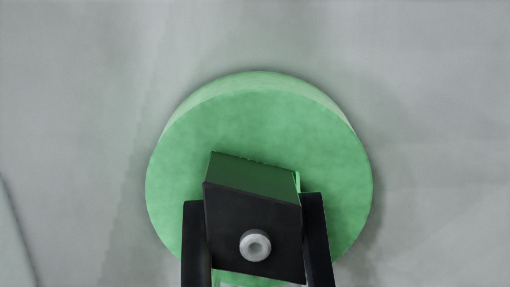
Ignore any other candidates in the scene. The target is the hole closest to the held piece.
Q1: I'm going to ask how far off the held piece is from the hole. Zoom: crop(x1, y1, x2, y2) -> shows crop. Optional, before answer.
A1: crop(190, 80, 380, 270)
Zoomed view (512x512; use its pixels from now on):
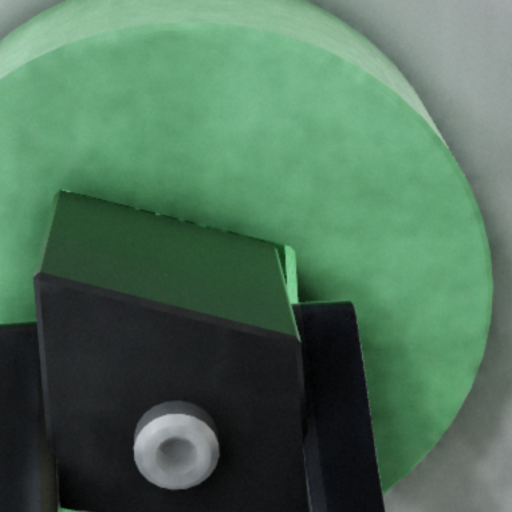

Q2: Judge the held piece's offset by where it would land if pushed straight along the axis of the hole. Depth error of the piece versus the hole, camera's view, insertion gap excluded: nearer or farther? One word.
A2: nearer

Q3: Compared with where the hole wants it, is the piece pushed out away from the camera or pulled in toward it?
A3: Pulled in

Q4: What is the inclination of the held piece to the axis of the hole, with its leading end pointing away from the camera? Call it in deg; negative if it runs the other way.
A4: +6

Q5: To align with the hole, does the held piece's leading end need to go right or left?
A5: Right

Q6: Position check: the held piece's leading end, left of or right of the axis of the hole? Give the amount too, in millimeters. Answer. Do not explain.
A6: Left, 1.1 mm
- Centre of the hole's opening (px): [187, 320]
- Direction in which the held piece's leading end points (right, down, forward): [-0.01, -0.30, 0.95]
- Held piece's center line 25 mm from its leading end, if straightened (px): [180, 445]
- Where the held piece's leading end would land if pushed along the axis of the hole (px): [176, 301]
